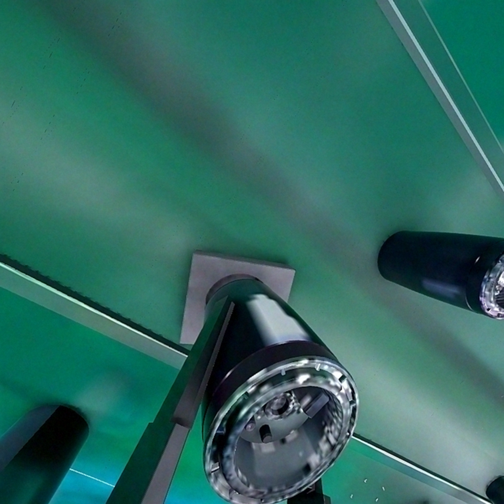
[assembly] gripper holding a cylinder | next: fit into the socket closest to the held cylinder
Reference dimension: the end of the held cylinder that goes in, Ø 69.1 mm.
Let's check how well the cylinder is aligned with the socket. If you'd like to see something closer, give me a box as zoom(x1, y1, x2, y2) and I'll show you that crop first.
zoom(110, 170, 400, 460)
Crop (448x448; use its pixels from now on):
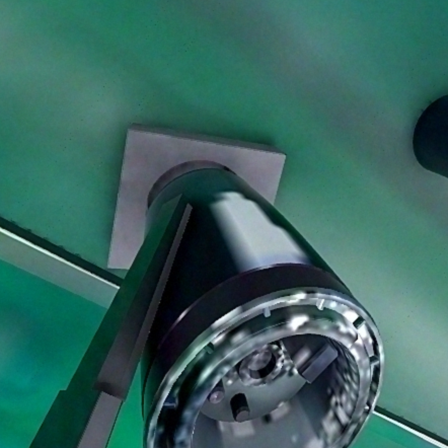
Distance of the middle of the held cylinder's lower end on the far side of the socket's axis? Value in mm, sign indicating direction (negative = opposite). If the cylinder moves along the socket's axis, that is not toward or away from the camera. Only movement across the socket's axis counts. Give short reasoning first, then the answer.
Leading end at (205, 224), socket at (198, 209)
Gap along the axis ≈ 24.3 mm
Pushed straight in, it lands at (201, 204)
Its miss has a component of 4.5 px towards the camera
Scale that way ≈ 1.34 px/mm
Offset = 4.5 / 1.34 = 3.4 mm
Answer: -3.4
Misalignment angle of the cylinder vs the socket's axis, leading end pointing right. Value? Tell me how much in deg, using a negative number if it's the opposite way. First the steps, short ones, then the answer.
Leading end at (205, 224)
50 mm back along its center line: (231, 288)
If it were straight, that would be at (219, 294)
The difference has a component of 12.8 px right
At about 2.51 px/mm, that's 12.8 / 2.51 = 5.1 mm
Its tail end leans asin(5.1 / 50) = 6° that way, so its leading end points left
Answer: -6
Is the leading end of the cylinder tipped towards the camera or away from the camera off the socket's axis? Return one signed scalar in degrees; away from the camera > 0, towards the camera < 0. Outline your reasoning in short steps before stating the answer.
If it were straight, the cylinder would be seen about 33° from end-on
It's seen about 32° from end-on
Its tail end leans 33 - 32 = 1° towards the camera, so its leading end points away from the camera
Answer: 1
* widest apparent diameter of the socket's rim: 104 px
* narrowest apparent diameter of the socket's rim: 93 px
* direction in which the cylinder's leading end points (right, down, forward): [-0.25, -0.15, 0.95]
